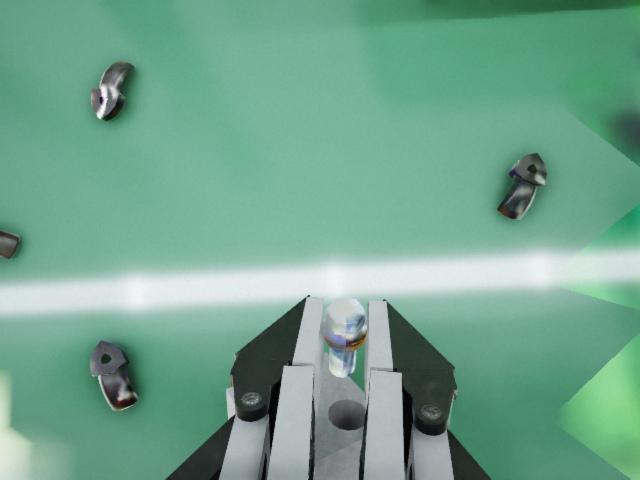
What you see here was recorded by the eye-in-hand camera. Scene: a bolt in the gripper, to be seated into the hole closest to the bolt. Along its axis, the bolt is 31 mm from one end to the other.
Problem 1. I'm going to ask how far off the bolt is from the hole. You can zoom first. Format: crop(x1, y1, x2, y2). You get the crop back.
crop(240, 220, 450, 430)
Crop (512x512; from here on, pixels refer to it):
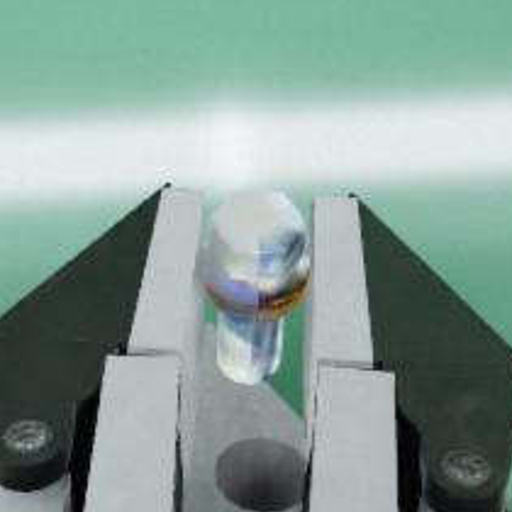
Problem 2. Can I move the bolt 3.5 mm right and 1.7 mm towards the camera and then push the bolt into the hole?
Not yet. Tilt the bolt's back end 12.8° away from the camera, pivoting on its leading end. Then make that move, and push it straight in.
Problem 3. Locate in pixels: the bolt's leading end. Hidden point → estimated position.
(248, 360)
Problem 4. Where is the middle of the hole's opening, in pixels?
(263, 473)
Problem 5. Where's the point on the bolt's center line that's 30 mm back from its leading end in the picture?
(258, 224)
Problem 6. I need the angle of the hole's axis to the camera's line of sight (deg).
44.3°
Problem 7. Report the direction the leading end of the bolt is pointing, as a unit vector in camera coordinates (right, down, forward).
[-0.01, 0.78, 0.62]
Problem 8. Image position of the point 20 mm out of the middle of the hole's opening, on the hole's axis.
(271, 375)
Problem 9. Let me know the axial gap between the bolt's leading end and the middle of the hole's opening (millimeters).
20.8 mm
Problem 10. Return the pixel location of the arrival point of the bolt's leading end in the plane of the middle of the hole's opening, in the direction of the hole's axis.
(241, 463)
